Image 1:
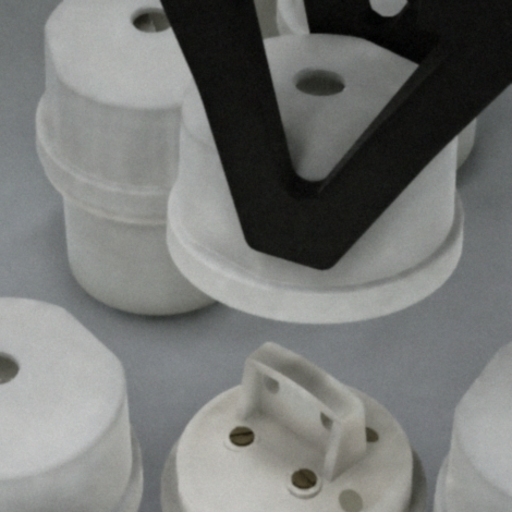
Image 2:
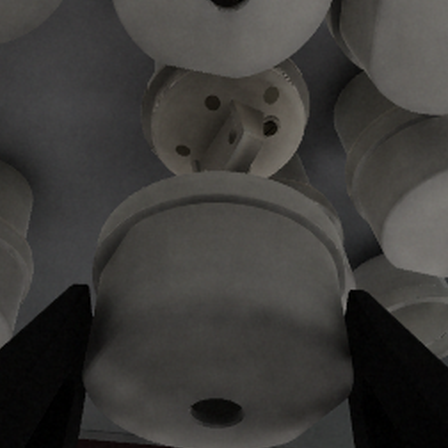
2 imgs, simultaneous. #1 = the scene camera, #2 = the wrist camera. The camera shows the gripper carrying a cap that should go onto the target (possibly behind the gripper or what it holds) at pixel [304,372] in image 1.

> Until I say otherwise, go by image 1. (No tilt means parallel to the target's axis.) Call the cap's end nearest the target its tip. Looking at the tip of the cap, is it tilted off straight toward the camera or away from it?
Toward
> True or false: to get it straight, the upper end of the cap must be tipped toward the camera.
True
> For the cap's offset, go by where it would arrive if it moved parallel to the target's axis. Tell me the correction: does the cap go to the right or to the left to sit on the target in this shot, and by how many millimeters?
To the left, 1.0 millimeters
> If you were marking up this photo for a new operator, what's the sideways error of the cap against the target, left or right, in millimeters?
Right, 1.0 mm
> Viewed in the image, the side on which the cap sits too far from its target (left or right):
Right
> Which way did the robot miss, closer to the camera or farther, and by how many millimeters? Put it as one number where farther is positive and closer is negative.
+5.9 mm
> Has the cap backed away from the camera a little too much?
Yes
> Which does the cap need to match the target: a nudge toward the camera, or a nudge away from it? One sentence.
It needs a nudge toward the camera.
